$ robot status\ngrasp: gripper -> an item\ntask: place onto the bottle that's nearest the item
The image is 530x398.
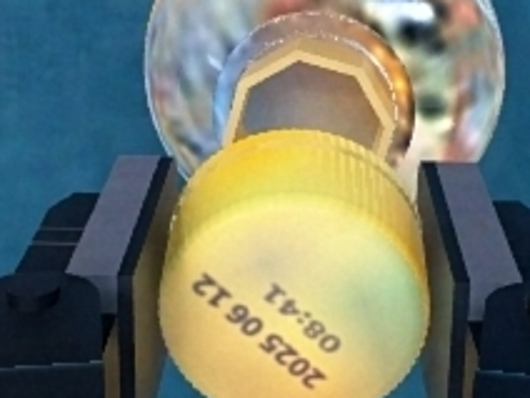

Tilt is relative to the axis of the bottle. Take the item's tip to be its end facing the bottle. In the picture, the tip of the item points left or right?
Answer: left
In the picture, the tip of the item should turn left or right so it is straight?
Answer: right
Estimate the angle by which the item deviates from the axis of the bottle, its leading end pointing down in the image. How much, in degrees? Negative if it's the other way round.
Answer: -12
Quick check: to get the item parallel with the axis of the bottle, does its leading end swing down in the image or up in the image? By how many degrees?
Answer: Down, 12°
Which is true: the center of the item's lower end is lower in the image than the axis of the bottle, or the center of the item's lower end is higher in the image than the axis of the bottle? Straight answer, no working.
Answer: Lower
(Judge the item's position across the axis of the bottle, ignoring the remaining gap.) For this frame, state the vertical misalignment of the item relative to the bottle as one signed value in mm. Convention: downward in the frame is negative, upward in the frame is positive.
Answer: -4.9 mm
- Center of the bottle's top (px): (308, 135)
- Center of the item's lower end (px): (295, 242)
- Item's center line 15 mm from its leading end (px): (293, 312)
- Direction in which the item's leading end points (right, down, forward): [0.02, -0.40, 0.92]
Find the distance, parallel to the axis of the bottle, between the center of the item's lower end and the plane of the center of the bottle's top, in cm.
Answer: Can't tell exactly from nearly end-on: about 2.40 to 4.40 cm. A look from the side would settle it.
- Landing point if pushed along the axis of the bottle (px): (311, 167)
